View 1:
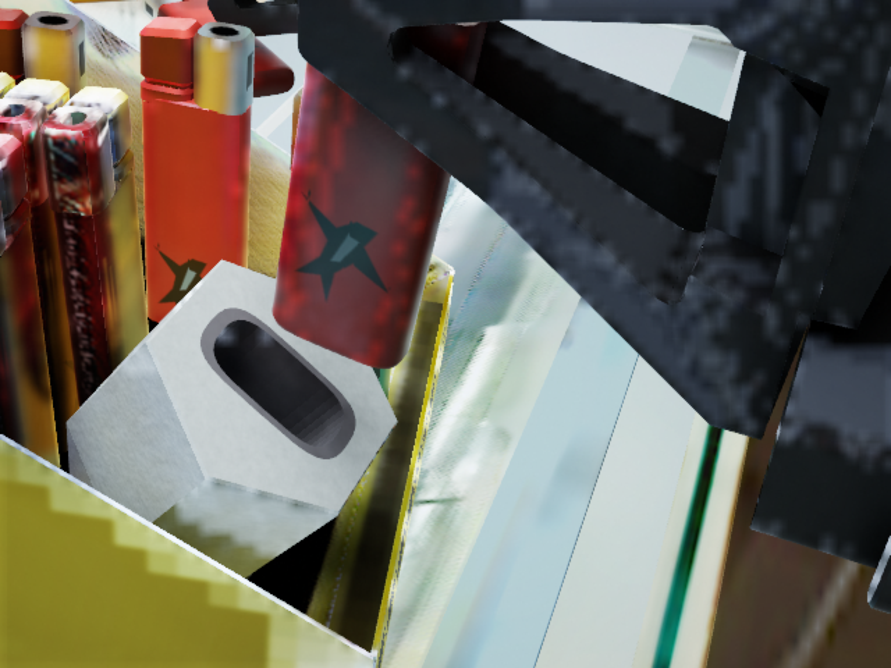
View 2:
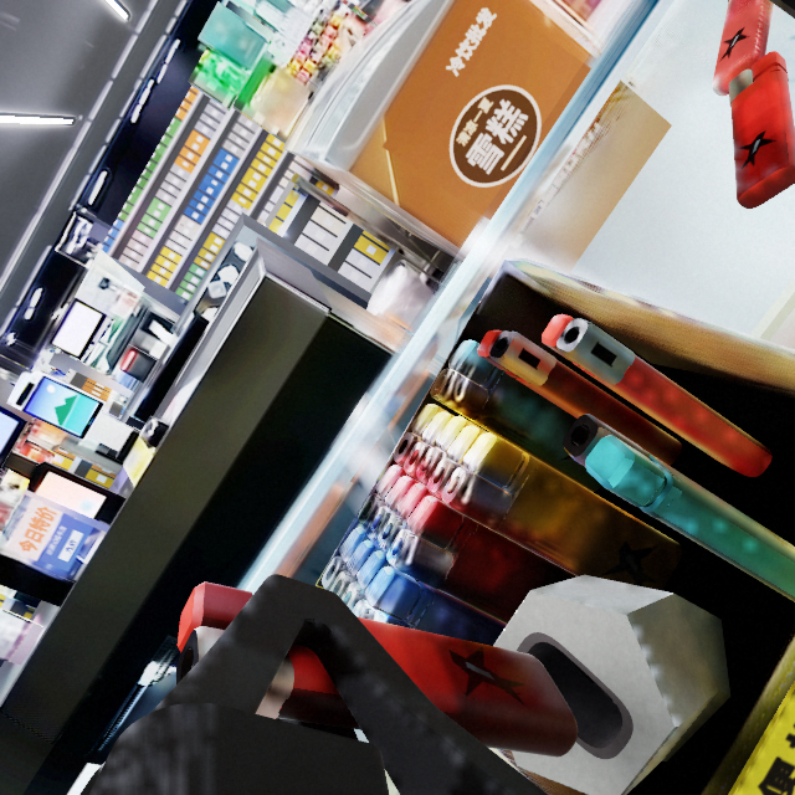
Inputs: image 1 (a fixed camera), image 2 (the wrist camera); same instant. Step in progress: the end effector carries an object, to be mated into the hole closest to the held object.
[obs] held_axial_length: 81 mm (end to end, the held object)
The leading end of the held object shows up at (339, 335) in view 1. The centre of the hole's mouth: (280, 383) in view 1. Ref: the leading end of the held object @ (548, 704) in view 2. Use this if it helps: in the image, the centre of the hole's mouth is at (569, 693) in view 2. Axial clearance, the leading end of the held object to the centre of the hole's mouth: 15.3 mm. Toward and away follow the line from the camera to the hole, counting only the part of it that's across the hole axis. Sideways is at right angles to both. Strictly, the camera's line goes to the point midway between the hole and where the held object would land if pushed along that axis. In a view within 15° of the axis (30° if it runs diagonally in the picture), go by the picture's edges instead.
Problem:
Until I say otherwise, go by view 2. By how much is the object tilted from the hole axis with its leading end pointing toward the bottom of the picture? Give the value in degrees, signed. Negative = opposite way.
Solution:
26
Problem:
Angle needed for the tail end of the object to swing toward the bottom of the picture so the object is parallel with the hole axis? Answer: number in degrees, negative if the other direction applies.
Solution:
26
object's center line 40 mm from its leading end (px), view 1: (377, 136)
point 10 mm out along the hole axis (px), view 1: (310, 357)
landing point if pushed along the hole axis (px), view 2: (578, 687)
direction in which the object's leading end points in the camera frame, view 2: [0.84, 0.32, 0.44]
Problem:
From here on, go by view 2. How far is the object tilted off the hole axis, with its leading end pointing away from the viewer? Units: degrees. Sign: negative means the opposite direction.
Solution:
-10
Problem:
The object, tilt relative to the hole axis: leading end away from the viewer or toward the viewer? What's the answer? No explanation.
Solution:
toward
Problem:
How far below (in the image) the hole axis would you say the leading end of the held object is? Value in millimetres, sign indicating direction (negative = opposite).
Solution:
0
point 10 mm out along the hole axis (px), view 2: (550, 704)
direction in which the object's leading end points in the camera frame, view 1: [-0.19, 0.72, 0.67]
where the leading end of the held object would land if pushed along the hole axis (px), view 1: (291, 376)
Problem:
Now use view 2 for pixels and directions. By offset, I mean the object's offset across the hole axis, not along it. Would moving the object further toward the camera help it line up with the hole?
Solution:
No
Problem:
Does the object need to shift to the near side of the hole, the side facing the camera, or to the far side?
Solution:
far
